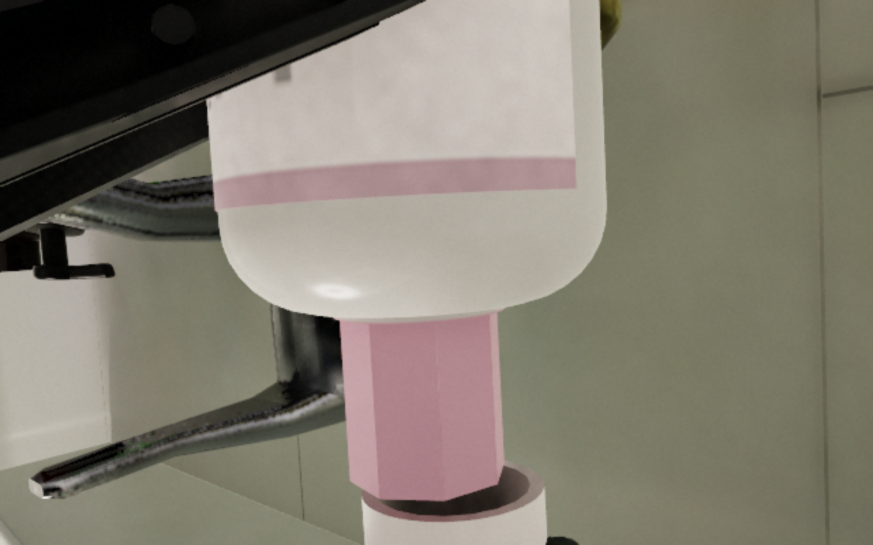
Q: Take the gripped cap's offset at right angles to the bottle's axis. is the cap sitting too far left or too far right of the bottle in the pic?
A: too far right
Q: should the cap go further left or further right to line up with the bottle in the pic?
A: further left
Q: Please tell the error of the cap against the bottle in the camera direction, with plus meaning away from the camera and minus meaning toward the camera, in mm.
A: +8 mm
